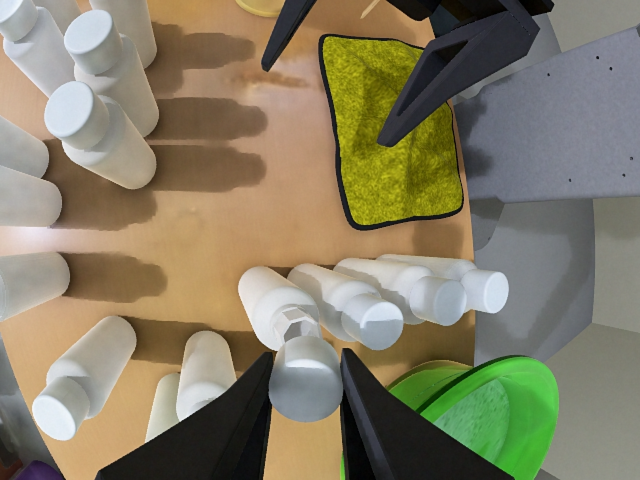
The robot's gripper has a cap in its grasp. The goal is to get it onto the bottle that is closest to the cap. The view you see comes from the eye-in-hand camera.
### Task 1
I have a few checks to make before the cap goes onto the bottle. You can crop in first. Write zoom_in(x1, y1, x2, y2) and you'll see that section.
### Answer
zoom_in(250, 280, 390, 420)
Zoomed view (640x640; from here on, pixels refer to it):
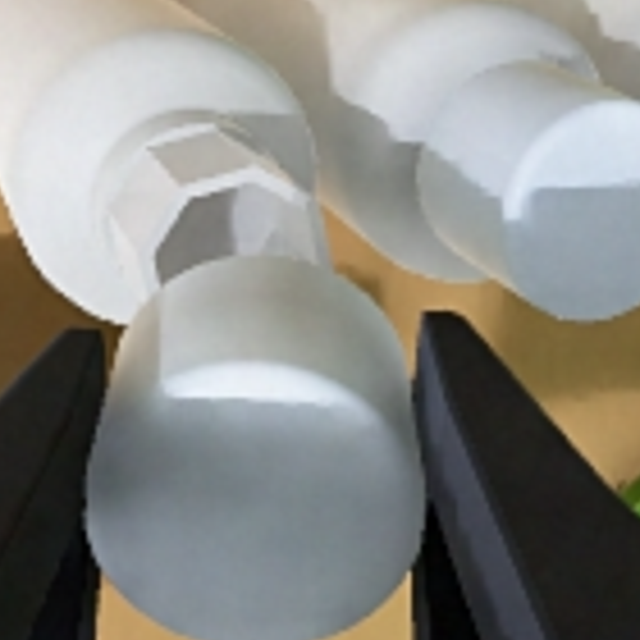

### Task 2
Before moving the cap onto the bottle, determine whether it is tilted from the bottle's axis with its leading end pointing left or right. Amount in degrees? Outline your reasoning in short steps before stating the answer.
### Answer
Leading end at (261, 388)
20 mm back along its center line: (254, 502)
If it were straight, that would be at (340, 492)
The difference has a component of 82.8 px left
At about 13.3 px/mm, that's 82.8 / 13.3 = 6.2 mm
Its tail end leans asin(6.2 / 20) = 18° that way, so its leading end points right
Final answer: Right, 18°

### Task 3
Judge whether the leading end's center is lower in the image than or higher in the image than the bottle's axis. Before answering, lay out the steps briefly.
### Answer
Leading end at (261, 388), bottle at (238, 263)
Gap along the axis ≈ 19.4 mm
Pushed straight on, it lands at (203, 310)
Its miss has a component of 43.2 px down in the image
Scale that way ≈ 9.52 px/mm
Offset = 43.2 / 9.52 = 4.5 mm
Final answer: Lower

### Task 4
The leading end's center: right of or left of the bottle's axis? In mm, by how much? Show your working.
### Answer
Leading end at (261, 388), bottle at (238, 263)
Gap along the axis ≈ 19.4 mm
Pushed straight on, it lands at (203, 310)
Its miss has a component of 36.0 px left
Scale that way ≈ 10.01 px/mm
Offset = 36.0 / 10.01 = 3.6 mm
Final answer: Left, 3.6 mm
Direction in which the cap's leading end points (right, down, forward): [-0.01, -0.05, 1.00]
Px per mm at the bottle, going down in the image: 9.6
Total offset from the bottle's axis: 5.8 mm
